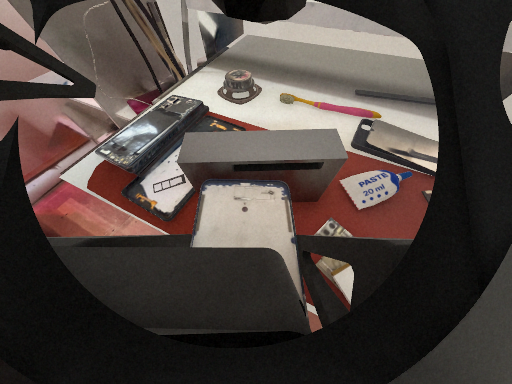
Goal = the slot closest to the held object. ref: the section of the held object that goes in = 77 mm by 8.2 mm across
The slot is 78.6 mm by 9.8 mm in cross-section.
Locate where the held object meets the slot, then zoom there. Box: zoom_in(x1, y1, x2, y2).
zoom_in(120, 120, 360, 360)
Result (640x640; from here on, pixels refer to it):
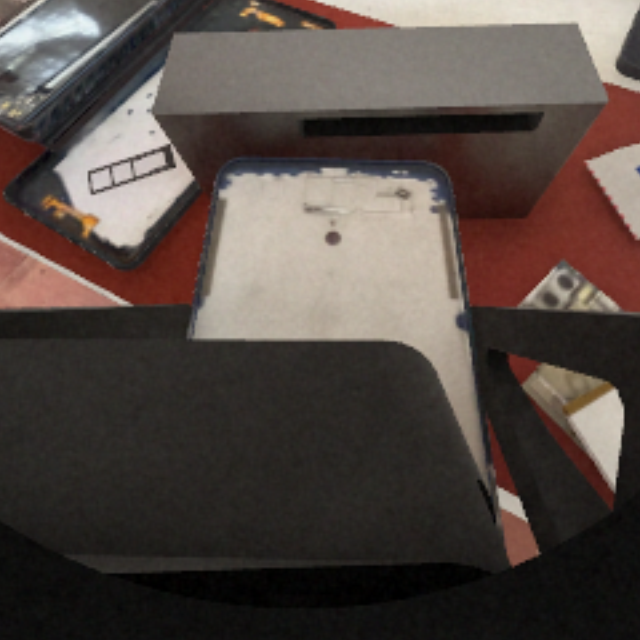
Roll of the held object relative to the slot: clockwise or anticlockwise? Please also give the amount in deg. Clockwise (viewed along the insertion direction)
clockwise, 5 deg
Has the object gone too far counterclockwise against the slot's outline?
No
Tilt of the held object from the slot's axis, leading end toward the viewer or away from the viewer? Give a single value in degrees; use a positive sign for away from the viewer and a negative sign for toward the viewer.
1
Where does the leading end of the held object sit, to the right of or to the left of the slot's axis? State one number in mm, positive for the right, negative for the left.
-28
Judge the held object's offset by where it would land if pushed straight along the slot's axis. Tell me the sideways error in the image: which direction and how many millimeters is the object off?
Left, 28 mm
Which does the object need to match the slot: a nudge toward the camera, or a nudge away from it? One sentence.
It needs a nudge toward the camera.
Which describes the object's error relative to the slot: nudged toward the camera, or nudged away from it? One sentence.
It's nudged away from the camera.
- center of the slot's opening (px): [419, 125]
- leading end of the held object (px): [335, 164]
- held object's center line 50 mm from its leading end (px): [333, 310]
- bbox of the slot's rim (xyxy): [296, 112, 545, 137]
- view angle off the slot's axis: 52 deg
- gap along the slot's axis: 6 mm
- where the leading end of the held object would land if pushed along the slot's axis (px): [336, 149]
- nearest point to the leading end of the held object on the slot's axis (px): [420, 140]
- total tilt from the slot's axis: 1 deg
